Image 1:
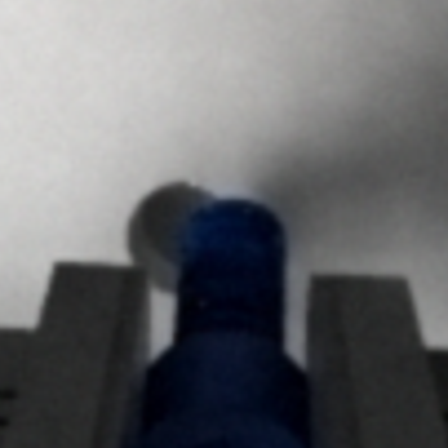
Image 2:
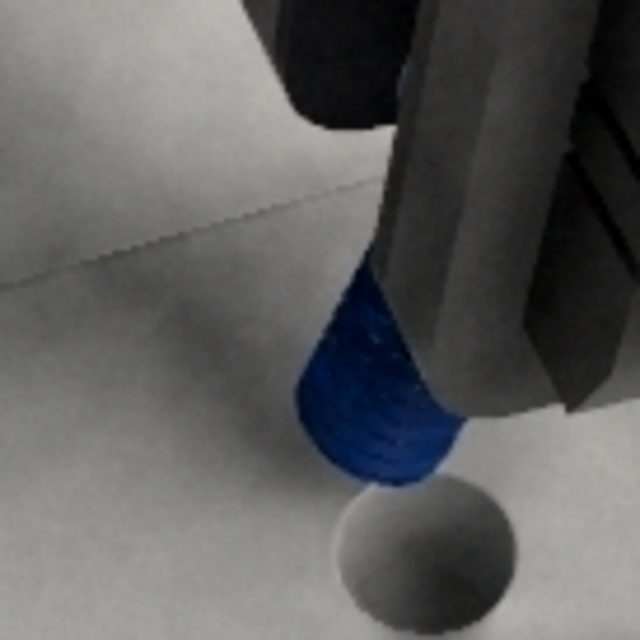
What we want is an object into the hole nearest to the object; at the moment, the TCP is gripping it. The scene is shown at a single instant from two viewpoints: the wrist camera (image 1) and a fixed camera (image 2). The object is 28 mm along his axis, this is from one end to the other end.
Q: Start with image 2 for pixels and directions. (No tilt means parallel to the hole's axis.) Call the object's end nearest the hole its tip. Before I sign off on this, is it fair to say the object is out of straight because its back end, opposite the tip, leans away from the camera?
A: Yes
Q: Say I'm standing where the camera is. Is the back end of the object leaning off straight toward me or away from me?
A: Away
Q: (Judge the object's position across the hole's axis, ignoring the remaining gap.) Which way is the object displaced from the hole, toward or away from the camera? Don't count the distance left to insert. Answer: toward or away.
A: away
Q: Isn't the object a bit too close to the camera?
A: No
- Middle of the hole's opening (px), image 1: (182, 239)
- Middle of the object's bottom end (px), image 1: (233, 238)
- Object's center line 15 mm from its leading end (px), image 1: (228, 359)
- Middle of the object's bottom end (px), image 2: (369, 424)
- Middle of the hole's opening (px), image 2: (425, 549)
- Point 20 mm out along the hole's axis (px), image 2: (448, 317)
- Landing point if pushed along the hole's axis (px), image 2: (364, 484)
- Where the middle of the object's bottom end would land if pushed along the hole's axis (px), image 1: (238, 223)
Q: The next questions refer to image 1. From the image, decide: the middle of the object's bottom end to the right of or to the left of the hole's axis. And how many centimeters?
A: Right, 0.45 cm
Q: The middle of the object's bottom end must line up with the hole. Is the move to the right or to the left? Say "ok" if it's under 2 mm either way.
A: Left
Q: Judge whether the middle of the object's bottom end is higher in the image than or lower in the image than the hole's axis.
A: Higher
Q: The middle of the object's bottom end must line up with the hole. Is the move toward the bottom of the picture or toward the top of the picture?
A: Down
